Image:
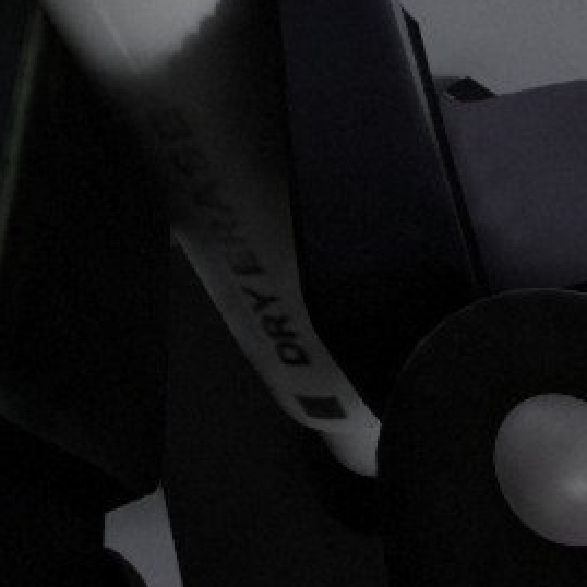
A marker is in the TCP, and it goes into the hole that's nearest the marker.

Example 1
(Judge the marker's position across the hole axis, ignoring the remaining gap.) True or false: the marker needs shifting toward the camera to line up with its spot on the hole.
True

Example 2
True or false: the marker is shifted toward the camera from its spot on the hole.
False

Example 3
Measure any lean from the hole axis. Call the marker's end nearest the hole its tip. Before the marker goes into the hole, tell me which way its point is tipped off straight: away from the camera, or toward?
Away

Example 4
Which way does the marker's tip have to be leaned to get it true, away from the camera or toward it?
Toward

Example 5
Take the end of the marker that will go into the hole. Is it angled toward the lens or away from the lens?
Away from the lens
